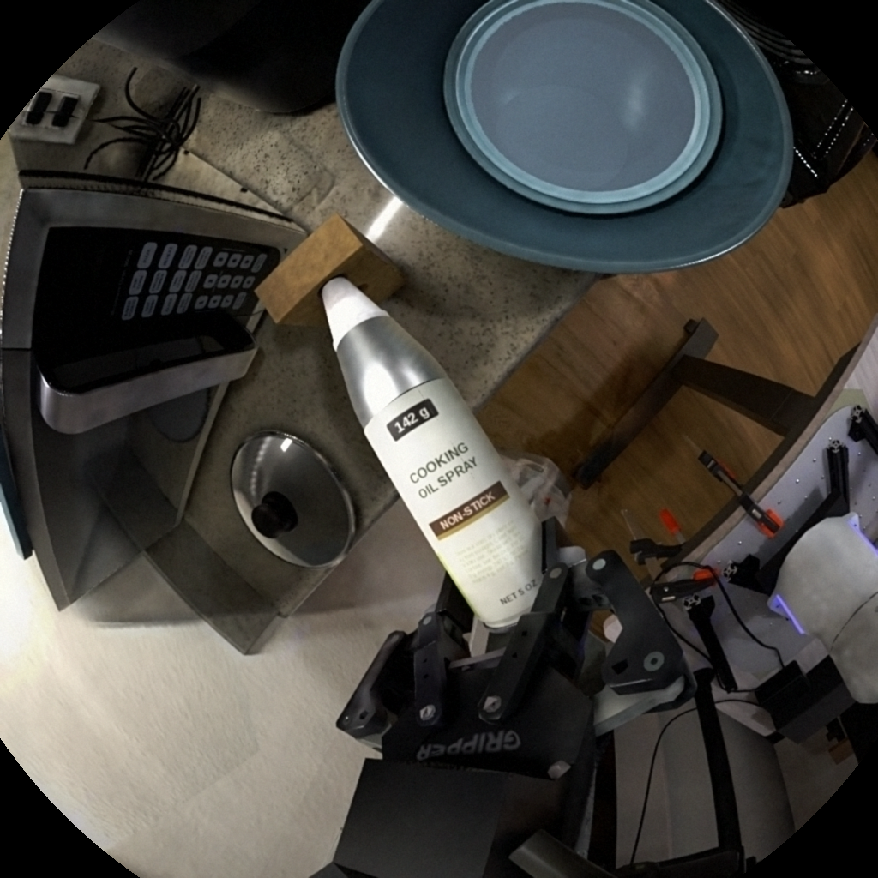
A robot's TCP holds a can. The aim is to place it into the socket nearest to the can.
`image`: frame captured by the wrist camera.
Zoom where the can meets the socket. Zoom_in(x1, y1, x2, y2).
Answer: zoom_in(240, 210, 410, 380)
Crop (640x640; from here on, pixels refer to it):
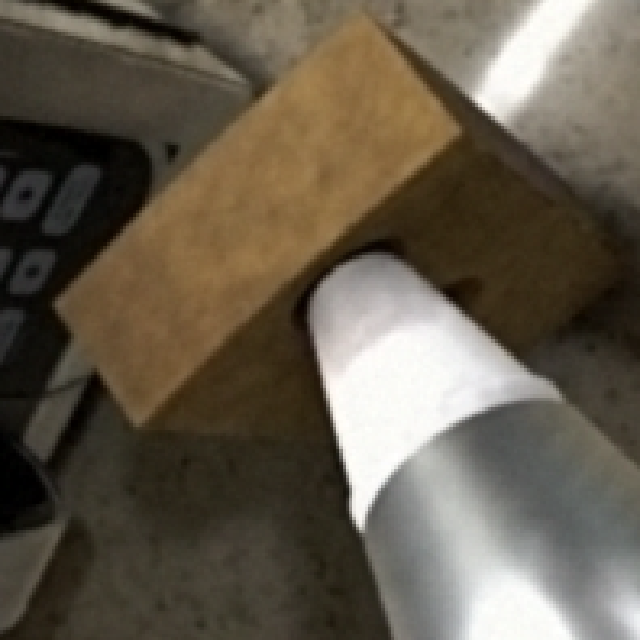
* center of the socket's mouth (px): [348, 284]
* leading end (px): [353, 284]
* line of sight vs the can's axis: 53°
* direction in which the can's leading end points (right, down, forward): [-0.52, -0.84, 0.14]
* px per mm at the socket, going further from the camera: 2.1
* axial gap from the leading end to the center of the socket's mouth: 3 mm
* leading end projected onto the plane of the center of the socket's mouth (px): [344, 272]
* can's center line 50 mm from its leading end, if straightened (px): [529, 519]
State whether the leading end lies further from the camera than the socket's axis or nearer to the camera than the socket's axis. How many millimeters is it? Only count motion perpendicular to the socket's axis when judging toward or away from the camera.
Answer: nearer, 5 mm
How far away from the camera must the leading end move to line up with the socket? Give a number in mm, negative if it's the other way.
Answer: 5
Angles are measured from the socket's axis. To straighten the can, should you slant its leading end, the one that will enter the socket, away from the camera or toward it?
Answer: toward
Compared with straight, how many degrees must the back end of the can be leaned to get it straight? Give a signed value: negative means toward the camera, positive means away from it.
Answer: +16°
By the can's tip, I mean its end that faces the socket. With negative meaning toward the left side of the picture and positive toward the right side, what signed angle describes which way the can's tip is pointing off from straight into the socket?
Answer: +4°
